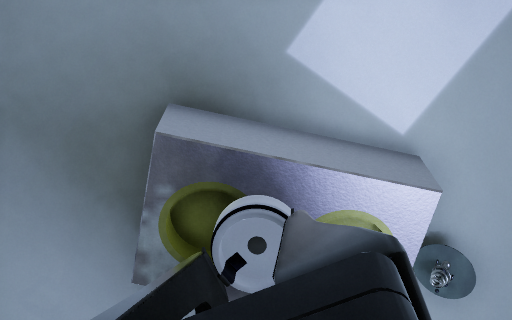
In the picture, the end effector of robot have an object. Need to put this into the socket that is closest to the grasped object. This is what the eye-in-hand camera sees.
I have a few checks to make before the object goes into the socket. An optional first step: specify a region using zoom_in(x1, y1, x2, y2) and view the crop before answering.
zoom_in(70, 20, 370, 320)
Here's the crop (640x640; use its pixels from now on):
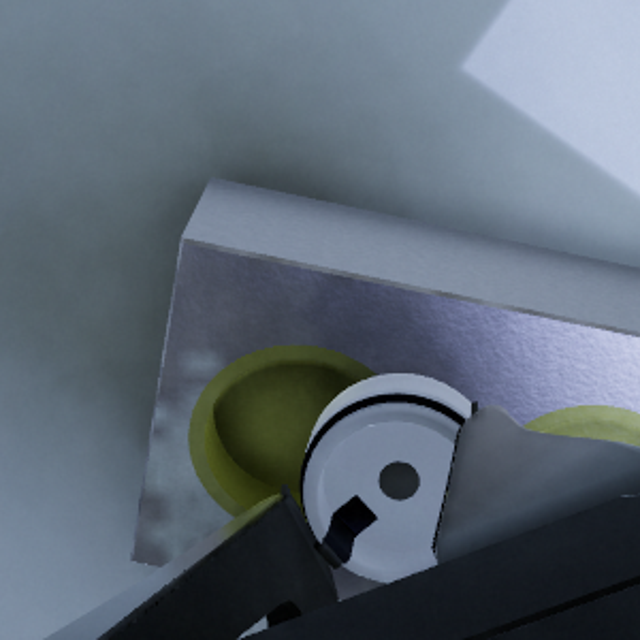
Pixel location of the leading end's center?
[401, 462]
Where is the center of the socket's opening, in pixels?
[299, 444]
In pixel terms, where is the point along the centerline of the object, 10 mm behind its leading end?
[398, 489]
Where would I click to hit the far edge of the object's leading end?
[392, 549]
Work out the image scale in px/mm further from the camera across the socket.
5.9
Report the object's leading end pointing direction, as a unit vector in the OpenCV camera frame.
[0.05, -0.22, 0.97]
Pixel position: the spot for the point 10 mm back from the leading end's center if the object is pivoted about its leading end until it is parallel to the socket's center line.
[401, 501]
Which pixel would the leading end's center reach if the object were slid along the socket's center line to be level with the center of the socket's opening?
[401, 443]
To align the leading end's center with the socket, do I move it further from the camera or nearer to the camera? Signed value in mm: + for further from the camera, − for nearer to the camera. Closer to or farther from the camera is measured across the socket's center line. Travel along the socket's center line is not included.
1.6
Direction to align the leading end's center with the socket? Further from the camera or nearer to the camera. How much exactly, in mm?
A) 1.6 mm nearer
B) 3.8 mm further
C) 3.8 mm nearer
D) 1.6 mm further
D
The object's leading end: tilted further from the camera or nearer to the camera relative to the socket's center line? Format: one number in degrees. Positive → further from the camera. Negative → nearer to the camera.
10
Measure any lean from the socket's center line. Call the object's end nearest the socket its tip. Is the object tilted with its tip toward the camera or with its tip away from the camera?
It's tilted 10° with its tip away from the camera.
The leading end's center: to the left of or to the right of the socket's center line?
Right
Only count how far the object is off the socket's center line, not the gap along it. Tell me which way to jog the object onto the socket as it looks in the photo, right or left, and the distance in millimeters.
Left, 15.0 millimeters
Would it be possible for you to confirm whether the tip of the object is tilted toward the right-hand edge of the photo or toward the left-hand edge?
It is tilted toward the right-hand edge.
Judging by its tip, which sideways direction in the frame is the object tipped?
Right
